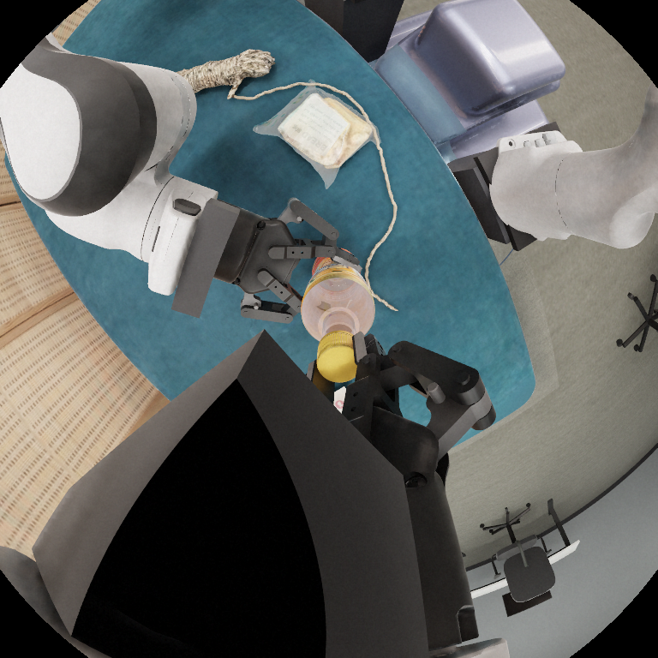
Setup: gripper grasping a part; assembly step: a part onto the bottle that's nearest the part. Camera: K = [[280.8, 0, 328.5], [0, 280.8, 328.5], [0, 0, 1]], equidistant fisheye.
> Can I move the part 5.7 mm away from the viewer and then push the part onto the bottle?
No. That move goes the wrong way. Move the part 5.7 mm toward the viewer. Then slide it straight on.
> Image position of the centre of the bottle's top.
[339, 338]
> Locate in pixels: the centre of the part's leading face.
[339, 349]
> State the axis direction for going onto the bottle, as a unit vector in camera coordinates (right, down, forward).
[0.02, -0.43, 0.90]
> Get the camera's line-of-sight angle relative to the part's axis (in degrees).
29
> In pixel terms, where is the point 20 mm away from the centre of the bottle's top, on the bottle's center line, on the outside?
[339, 351]
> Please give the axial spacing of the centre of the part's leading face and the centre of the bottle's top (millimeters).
7.3
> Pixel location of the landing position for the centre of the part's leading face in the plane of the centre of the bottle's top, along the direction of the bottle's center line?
[339, 344]
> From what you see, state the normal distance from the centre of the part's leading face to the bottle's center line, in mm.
5.7
